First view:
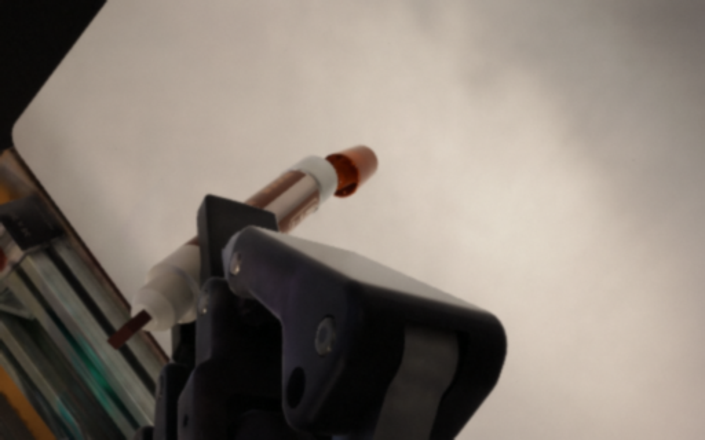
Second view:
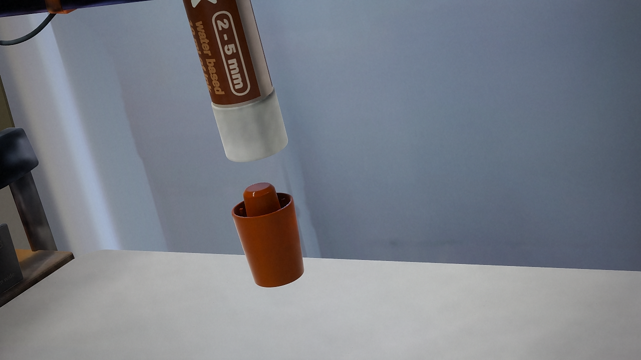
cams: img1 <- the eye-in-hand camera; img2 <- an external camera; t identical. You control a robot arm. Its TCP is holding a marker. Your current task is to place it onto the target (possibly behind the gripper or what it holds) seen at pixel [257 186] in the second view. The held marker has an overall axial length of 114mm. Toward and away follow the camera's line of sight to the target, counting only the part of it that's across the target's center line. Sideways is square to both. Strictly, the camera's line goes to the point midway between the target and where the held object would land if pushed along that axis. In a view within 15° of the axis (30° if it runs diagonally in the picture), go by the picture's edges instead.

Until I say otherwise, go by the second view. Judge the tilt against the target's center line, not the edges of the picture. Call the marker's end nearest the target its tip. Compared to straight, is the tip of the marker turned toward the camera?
No
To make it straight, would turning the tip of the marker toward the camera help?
Yes
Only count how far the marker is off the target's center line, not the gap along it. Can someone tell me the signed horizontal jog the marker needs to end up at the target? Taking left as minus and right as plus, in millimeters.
-2.4 mm
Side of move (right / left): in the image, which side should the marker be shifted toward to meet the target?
Left
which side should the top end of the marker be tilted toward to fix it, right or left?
right
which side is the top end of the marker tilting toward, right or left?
left
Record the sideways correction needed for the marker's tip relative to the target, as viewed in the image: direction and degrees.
Left, 2°
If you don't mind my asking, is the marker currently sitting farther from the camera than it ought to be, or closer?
farther
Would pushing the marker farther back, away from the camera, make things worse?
Yes
